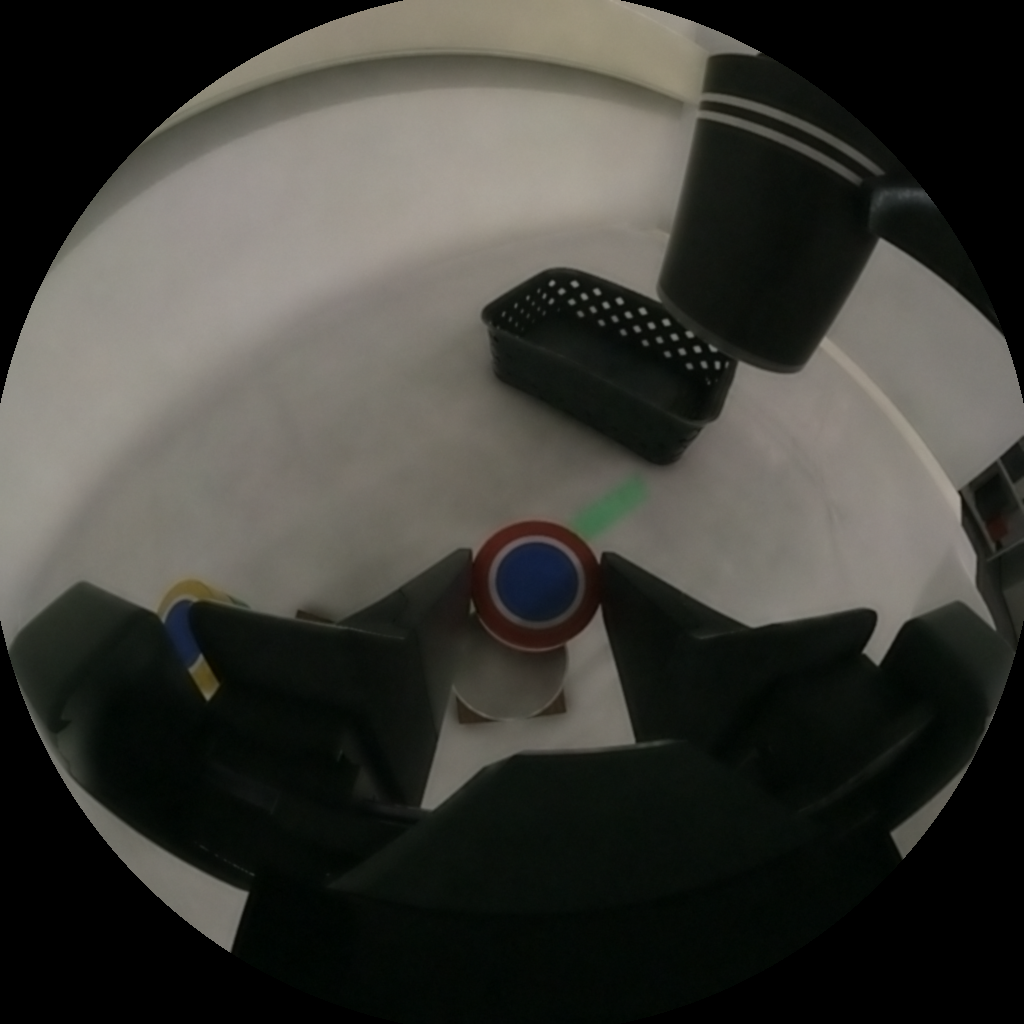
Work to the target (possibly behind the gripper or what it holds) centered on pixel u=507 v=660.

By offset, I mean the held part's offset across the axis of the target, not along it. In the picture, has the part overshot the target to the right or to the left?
It has overshot to the right.

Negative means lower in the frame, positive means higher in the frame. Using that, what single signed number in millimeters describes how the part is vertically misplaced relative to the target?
+23.0 mm

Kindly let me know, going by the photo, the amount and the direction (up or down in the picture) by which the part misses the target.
Up, 23.0 mm

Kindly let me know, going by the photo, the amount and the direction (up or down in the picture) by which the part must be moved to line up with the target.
Down, 23.0 mm
